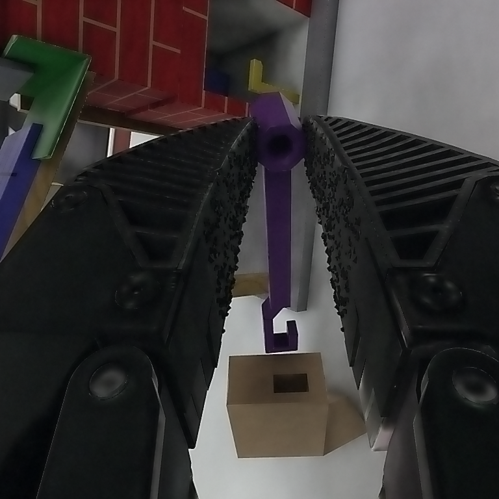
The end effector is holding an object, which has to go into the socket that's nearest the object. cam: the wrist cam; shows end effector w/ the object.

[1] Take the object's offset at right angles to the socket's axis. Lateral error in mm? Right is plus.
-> -4.1 mm
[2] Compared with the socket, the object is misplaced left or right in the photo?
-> Left
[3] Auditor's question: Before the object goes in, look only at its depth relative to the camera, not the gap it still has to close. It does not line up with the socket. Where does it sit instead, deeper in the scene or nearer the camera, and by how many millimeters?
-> Deeper in the scene, 10.8 mm
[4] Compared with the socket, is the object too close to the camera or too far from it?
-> Too far
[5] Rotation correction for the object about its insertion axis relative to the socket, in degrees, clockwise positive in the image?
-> +4
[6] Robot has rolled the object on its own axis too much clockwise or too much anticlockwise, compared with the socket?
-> anticlockwise
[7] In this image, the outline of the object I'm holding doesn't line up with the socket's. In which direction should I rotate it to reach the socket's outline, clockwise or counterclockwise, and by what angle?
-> Clockwise, 4°.
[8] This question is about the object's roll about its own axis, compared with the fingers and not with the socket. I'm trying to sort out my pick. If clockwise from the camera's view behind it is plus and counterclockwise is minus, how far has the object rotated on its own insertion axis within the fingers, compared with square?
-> -7°
